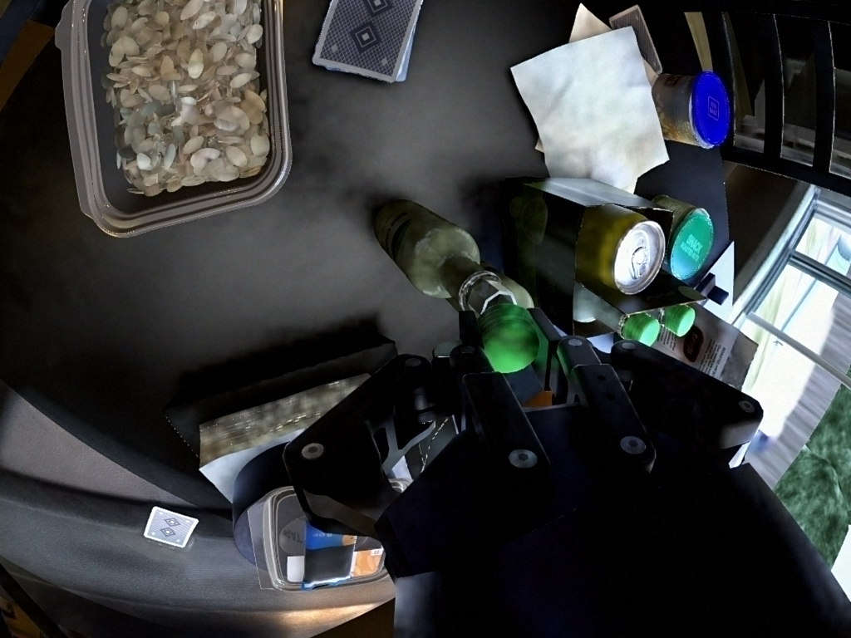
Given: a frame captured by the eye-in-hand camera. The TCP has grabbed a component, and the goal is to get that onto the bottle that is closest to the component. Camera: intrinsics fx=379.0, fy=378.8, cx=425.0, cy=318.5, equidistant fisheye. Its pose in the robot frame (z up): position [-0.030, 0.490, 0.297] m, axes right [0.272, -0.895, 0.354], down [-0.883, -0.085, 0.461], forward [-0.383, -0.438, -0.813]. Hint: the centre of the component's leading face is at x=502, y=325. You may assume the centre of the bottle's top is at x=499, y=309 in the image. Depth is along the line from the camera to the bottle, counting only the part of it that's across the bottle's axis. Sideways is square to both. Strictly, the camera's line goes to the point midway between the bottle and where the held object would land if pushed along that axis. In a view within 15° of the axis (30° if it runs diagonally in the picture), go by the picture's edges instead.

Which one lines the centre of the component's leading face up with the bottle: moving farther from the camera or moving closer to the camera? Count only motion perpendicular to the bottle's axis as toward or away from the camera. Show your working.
Leading end at x=502, y=325, bottle at x=499, y=309
Gap along the axis ≈ 18.5 mm
Pushed straight on, it lands at x=482, y=306
Its miss has a component of 14.9 px closer to the camera
Scale that way ≈ 1.58 px/mm
Offset = 14.9 / 1.58 = 9.4 mm
=> Farther
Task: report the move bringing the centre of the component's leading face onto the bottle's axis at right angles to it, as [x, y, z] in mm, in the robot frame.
[-0.7, -10.2, 0.0]
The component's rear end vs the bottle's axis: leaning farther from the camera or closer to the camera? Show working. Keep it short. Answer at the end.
Leading end at x=502, y=325
10 mm back along its center line: x=506, y=340
If it were straight, that would be at x=515, y=336
The difference has a component of 2.1 px closer to the camera
At about 1.67 px/mm, that's 2.1 / 1.67 = 1.3 mm
Its rear end leans asin(1.3 / 10) = 7° that way, so its leading end points farther from the camera
=> Closer
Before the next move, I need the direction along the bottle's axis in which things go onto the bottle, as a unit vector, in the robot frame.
[0.00, 0.00, -1.00]
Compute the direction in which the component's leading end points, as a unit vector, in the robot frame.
[0.26, -0.28, -0.92]
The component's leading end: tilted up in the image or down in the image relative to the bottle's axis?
Up
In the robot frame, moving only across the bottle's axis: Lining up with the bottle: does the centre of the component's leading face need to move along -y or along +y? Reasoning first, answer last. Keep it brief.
Move down in the image ≈ -4.1 mm, along [-0.89, 0.46, 0.00]
Move farther from the camera ≈ 9.4 mm, along [-0.46, -0.89, 0.00]
y: -4.1 × 0.46 + 9.4 × -0.89 = -10.3 mm
=> -y
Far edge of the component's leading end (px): x=518, y=341
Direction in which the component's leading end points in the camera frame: [-0.01, -0.63, 0.77]
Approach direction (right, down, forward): [-0.35, -0.46, 0.81]
